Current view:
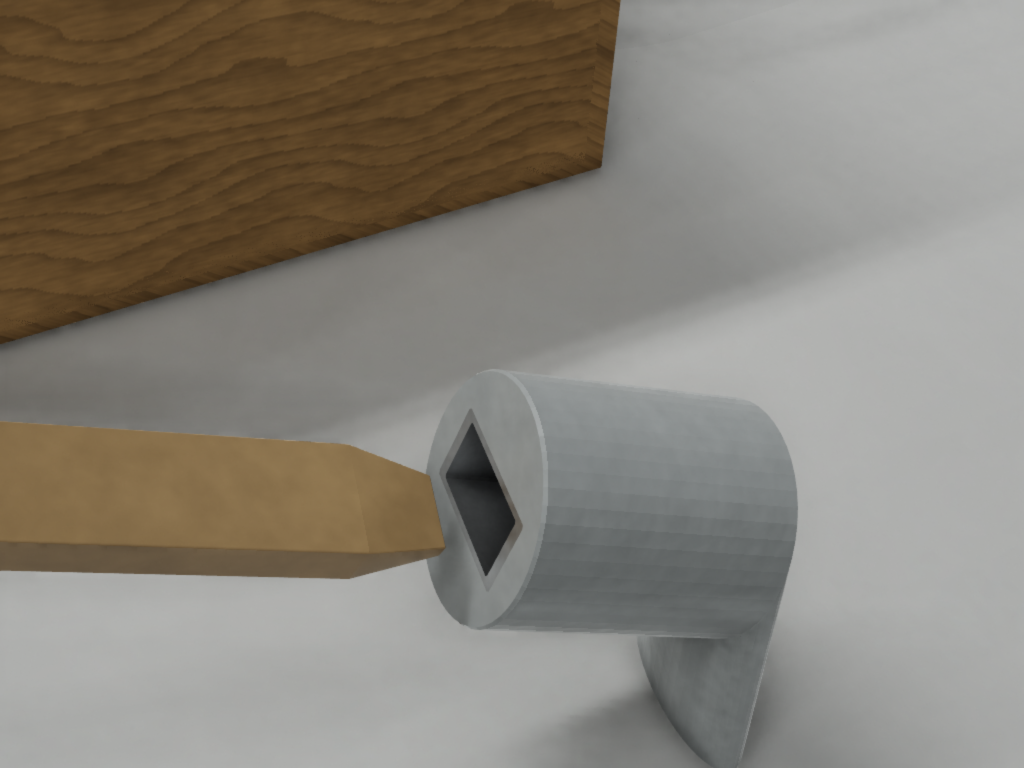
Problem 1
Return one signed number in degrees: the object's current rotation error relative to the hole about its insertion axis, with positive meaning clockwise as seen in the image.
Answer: 16
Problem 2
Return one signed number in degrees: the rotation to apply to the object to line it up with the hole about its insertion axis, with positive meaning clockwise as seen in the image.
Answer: -16
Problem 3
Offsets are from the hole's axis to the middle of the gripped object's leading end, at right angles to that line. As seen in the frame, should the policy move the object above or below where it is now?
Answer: Above
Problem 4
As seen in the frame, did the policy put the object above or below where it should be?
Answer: Below
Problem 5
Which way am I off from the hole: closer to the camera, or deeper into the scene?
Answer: Deeper into the scene.
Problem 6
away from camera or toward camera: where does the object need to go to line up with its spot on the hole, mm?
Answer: toward camera, 2.6 mm
